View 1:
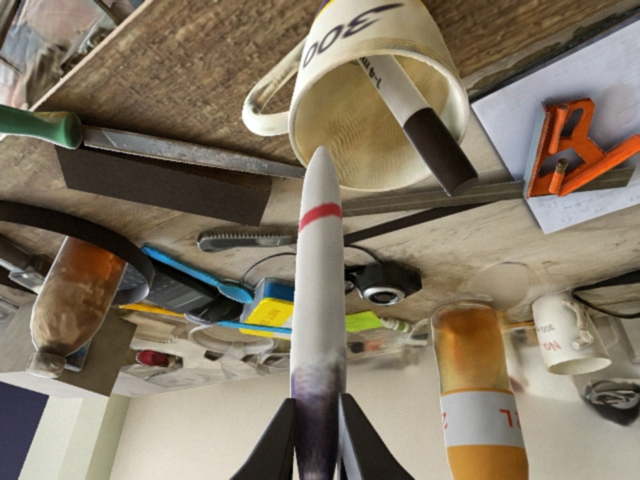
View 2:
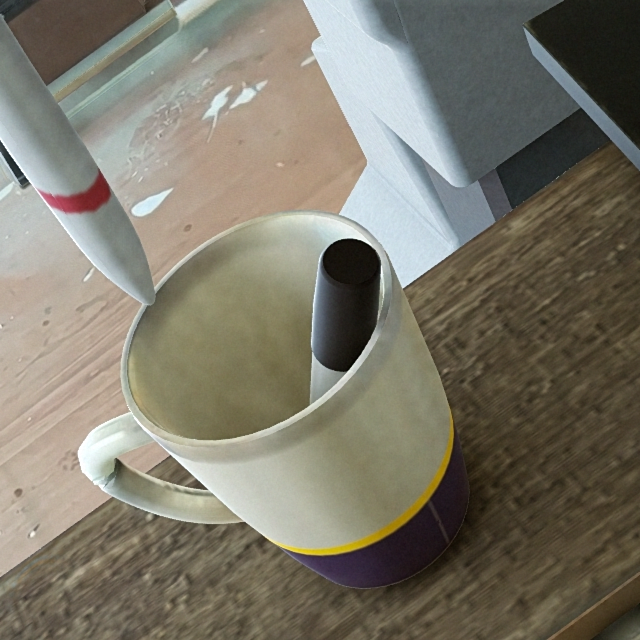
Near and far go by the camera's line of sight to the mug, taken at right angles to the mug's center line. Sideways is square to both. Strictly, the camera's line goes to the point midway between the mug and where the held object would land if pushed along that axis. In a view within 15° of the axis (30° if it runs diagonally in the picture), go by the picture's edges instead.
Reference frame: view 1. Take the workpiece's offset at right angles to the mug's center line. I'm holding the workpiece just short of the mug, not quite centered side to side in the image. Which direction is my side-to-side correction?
Rightward.
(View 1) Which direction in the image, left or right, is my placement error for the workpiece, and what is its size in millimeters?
Left, 25 mm
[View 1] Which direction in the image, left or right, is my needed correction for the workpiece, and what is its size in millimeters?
Right, 25 mm
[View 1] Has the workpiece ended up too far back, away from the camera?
No
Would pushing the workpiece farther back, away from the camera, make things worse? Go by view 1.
No
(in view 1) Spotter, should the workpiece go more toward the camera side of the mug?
No
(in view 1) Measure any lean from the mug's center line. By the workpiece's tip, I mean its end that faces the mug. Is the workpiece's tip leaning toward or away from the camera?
It's leaning away from the camera.
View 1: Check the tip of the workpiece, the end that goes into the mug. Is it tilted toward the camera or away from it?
Away from it
